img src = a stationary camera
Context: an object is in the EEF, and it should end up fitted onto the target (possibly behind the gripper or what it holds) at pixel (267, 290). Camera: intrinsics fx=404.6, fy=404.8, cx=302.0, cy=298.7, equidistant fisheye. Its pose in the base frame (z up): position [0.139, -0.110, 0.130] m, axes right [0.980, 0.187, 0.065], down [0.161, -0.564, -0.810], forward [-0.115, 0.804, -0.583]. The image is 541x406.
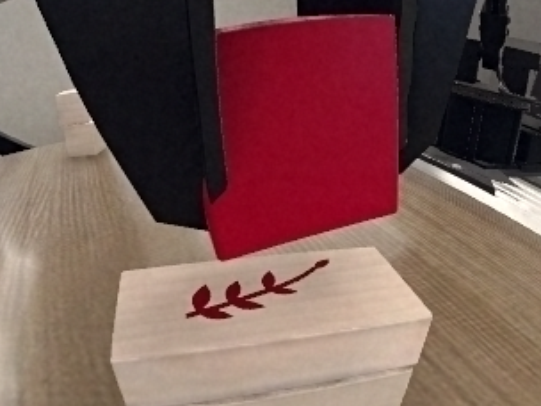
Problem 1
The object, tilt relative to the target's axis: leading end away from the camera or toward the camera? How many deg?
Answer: Away, 5 degrees
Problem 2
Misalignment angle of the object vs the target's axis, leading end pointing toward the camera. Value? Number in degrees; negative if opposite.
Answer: -5
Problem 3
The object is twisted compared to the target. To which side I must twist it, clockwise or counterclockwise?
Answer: Clockwise
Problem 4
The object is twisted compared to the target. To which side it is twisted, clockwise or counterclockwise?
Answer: Counterclockwise
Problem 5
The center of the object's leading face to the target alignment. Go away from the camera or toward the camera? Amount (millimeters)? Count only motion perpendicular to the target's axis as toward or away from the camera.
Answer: Away, 0.9 mm
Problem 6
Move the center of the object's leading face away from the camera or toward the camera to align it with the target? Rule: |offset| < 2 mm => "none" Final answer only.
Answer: none
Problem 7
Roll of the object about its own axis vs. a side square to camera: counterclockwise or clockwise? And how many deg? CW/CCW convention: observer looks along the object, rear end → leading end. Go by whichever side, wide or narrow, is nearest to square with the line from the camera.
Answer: Counterclockwise, 15 degrees
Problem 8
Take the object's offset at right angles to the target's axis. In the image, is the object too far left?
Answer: No
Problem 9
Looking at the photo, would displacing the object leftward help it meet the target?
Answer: Yes
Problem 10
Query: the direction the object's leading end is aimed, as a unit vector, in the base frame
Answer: [0.14, 0.12, -0.98]
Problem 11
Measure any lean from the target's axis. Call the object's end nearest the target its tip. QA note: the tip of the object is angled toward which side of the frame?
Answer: Right
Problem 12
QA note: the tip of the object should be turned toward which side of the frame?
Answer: Left
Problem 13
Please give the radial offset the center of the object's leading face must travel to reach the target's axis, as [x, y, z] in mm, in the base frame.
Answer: [-2.6, 0.3, 0.0]
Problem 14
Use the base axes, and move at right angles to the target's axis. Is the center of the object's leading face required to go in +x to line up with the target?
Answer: No
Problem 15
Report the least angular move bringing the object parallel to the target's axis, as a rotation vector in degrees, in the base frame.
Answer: [-7, 8, 0]
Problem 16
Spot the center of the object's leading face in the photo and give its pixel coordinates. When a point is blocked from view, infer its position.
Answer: (284, 196)
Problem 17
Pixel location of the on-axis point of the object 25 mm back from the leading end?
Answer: (263, 50)
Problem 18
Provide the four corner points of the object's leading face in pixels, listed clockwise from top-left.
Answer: (193, 187), (327, 154), (400, 212), (218, 264)
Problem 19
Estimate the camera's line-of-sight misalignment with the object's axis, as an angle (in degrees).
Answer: 64 degrees
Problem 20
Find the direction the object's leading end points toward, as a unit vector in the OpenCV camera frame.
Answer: [0.10, 0.75, 0.65]
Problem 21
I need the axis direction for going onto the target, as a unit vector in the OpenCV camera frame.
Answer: [-0.06, 0.81, 0.58]
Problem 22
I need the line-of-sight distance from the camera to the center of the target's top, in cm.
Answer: 8.0 cm
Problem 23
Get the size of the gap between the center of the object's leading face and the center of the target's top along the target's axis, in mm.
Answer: 20.3 mm
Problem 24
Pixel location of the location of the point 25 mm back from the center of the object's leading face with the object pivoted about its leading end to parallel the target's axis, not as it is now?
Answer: (292, 48)
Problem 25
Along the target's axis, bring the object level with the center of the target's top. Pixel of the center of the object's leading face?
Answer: (279, 293)
